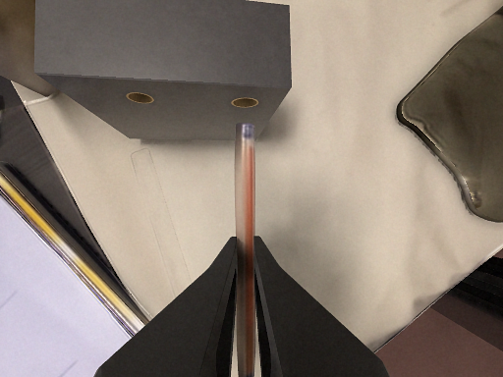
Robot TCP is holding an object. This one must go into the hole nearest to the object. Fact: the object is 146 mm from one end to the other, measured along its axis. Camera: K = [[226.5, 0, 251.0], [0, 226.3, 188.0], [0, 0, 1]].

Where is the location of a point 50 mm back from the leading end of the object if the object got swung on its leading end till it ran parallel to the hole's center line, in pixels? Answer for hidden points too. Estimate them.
(247, 227)
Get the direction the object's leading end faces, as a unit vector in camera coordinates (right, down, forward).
[0.00, -1.00, -0.05]
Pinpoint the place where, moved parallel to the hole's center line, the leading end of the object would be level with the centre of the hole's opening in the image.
(244, 103)
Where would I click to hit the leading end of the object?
(245, 124)
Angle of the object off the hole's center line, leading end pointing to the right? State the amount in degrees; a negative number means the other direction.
1
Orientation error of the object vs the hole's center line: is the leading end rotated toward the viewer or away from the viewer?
Toward
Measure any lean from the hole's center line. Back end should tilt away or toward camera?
toward
